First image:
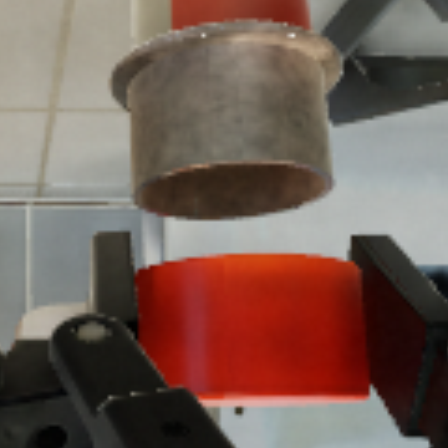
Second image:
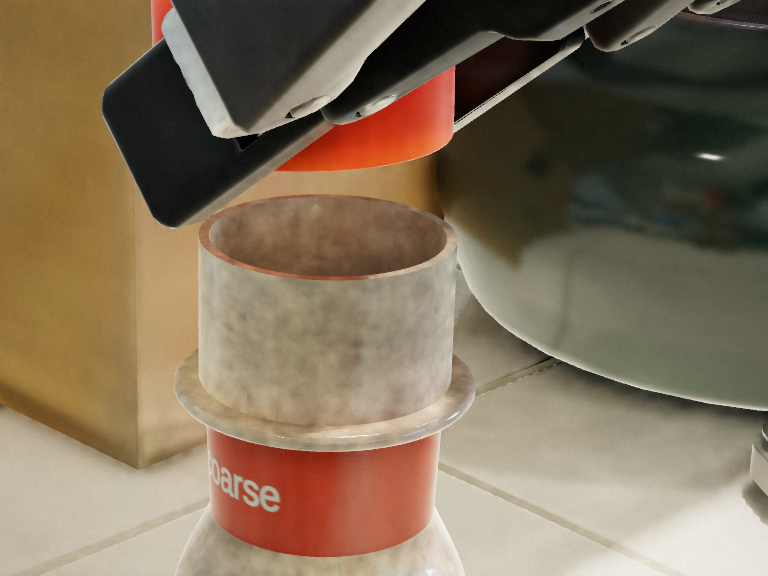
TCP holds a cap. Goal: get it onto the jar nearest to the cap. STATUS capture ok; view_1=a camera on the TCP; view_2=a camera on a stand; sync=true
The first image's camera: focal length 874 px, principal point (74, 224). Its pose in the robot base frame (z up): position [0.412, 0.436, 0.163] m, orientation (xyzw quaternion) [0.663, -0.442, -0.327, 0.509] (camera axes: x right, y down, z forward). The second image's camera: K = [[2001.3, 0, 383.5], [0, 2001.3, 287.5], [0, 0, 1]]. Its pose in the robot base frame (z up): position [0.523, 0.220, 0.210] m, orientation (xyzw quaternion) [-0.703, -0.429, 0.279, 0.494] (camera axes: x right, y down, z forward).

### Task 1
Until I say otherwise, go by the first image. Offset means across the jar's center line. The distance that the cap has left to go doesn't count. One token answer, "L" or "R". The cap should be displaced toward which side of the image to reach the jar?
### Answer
L
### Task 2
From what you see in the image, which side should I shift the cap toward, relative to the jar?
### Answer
The left
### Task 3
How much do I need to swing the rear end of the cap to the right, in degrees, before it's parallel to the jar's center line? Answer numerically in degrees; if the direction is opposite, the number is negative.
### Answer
+1
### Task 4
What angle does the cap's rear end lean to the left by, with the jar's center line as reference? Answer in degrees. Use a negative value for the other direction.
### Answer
+1
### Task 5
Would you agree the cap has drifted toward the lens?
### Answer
No
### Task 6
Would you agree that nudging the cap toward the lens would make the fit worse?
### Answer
No
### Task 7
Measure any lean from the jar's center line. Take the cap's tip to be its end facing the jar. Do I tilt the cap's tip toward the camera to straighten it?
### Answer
No.
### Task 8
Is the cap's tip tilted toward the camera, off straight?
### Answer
Yes.
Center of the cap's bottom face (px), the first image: (241, 275)
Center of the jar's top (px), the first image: (231, 193)
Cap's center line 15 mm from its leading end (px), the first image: (245, 355)
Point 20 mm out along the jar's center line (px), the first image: (238, 297)
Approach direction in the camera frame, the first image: [-0.02, -0.96, 0.27]
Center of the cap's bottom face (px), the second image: (304, 132)
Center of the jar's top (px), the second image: (328, 234)
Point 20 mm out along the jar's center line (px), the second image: (331, 101)
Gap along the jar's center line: 15 mm
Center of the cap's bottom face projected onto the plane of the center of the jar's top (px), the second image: (303, 231)
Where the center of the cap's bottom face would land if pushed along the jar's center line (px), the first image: (235, 198)
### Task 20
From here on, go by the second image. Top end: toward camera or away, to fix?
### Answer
toward
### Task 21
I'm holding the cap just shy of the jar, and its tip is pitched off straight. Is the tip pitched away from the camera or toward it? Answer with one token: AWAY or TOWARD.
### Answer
TOWARD
